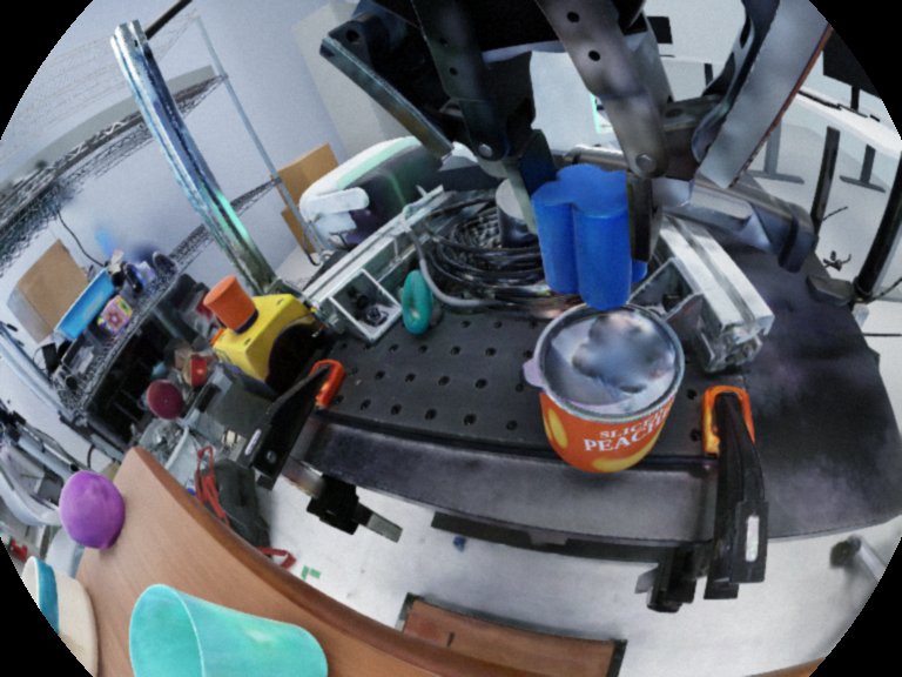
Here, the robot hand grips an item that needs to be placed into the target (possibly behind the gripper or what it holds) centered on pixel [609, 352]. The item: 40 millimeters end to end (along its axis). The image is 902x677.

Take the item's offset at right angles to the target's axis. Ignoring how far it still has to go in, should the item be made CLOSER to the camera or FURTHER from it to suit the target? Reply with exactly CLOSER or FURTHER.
CLOSER
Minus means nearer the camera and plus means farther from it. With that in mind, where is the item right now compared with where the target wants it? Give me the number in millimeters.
+23 mm
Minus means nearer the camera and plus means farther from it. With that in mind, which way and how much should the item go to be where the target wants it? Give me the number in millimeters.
-23 mm
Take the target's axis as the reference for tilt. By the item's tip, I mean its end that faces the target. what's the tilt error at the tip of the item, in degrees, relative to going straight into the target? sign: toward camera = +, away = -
-2°
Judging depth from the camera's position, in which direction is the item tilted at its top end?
Toward the camera's position
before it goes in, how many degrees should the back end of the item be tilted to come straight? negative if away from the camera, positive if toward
-2°
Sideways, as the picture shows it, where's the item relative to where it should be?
Too far left
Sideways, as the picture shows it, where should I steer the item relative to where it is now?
Further right
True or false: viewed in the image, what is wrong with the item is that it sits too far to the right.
False
